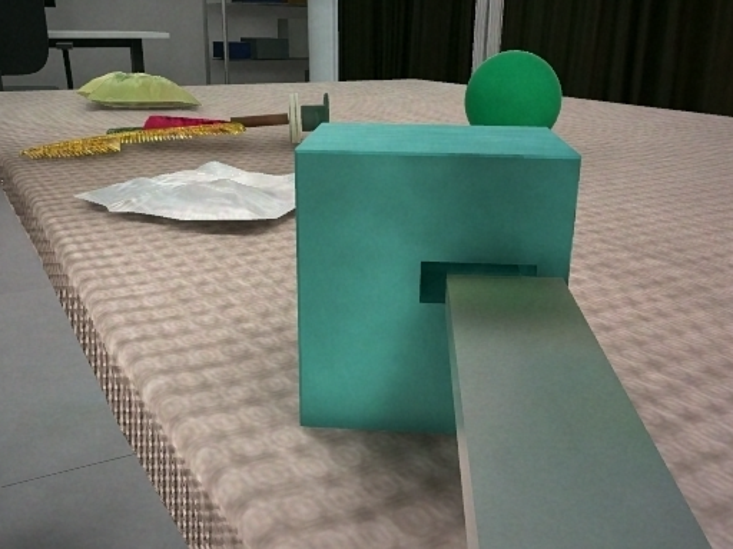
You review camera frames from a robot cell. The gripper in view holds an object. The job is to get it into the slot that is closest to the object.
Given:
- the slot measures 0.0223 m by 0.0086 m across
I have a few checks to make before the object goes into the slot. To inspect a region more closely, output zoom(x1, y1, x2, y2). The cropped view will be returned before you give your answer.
zoom(350, 200, 620, 470)
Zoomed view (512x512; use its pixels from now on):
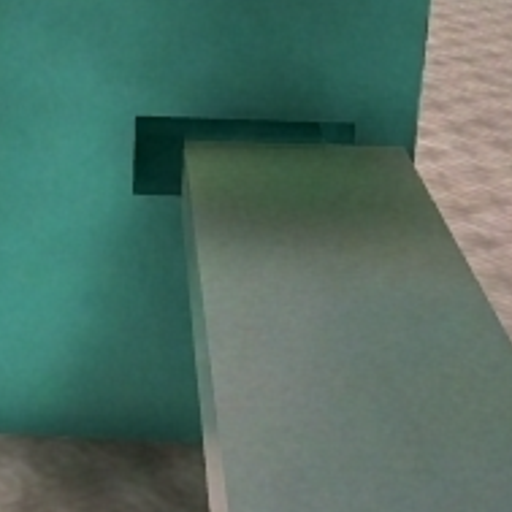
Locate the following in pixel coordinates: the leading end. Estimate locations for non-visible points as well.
(290, 179)
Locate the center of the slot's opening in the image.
(242, 159)
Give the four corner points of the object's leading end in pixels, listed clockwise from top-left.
(184, 140), (403, 145), (396, 219), (181, 213)
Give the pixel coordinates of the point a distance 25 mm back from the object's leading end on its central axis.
(323, 285)
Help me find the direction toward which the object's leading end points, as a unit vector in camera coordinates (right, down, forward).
[0.07, -0.32, 0.94]
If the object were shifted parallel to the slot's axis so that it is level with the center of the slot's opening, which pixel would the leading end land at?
(286, 165)
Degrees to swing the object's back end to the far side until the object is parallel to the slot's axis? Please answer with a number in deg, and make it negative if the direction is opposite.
0
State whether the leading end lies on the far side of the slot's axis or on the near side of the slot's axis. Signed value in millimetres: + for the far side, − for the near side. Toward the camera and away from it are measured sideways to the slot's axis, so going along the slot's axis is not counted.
1.8
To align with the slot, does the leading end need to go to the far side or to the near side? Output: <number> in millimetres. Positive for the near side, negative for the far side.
1.8
